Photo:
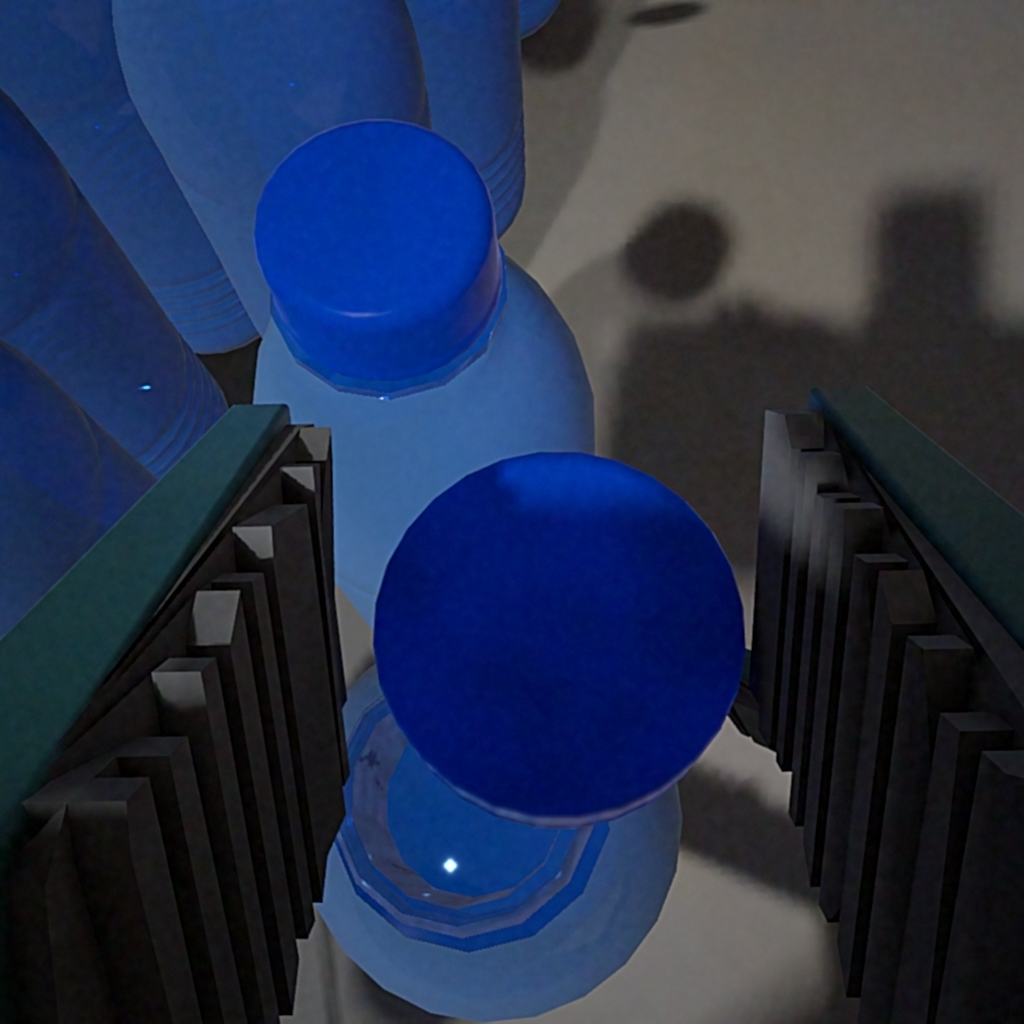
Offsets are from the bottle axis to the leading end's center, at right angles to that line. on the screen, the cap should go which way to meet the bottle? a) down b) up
a

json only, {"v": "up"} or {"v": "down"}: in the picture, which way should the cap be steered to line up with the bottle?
{"v": "down"}

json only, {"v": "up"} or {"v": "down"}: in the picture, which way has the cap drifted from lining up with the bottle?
{"v": "up"}

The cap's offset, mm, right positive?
9.6 mm

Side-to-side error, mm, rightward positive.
9.6 mm
